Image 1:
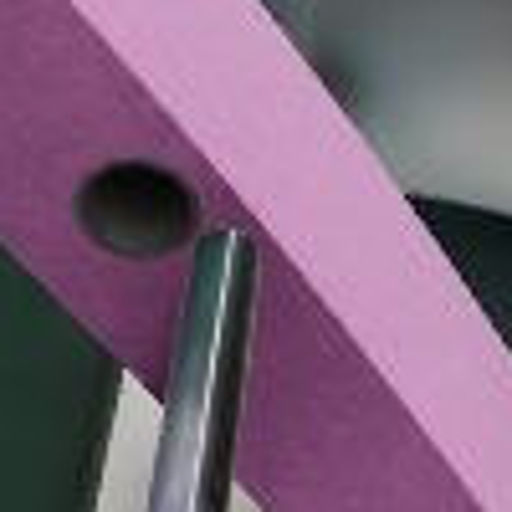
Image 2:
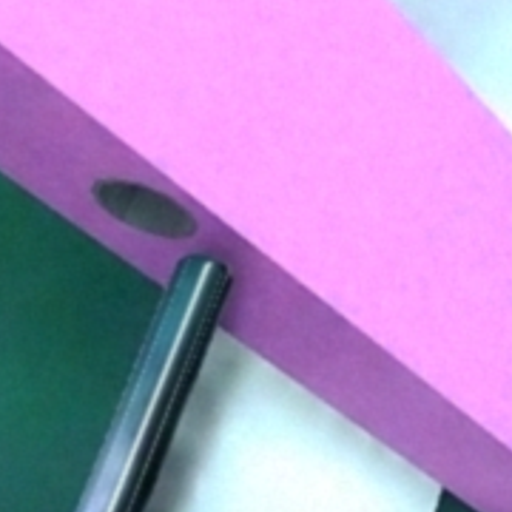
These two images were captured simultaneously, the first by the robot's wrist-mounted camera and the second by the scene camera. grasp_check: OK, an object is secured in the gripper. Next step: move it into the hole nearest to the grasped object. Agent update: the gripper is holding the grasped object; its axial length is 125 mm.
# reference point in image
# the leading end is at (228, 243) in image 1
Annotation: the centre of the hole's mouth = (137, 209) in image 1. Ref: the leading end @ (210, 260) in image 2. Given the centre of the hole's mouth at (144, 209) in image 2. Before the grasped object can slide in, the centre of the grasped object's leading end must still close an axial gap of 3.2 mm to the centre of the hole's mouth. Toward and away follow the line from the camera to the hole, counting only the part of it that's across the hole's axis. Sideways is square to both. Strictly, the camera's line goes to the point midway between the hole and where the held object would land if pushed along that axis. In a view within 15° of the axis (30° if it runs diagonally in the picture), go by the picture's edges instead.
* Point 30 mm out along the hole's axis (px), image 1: (83, 470)
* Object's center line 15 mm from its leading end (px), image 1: (206, 388)
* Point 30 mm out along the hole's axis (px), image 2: (12, 500)
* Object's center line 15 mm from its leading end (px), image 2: (151, 408)
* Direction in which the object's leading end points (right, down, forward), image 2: [0.29, -0.91, 0.29]
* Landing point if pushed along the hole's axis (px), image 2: (221, 232)
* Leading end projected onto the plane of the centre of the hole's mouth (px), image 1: (231, 221)
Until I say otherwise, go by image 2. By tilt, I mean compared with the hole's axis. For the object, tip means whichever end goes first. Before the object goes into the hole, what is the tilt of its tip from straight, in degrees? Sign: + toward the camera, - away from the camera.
+9°
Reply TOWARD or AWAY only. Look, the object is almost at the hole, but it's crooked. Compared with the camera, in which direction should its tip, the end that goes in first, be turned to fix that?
AWAY
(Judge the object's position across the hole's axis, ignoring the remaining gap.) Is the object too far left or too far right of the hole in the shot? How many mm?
Right, 7.5 mm
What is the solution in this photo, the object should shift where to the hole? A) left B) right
A
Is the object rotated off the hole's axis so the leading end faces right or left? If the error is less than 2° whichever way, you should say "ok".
ok
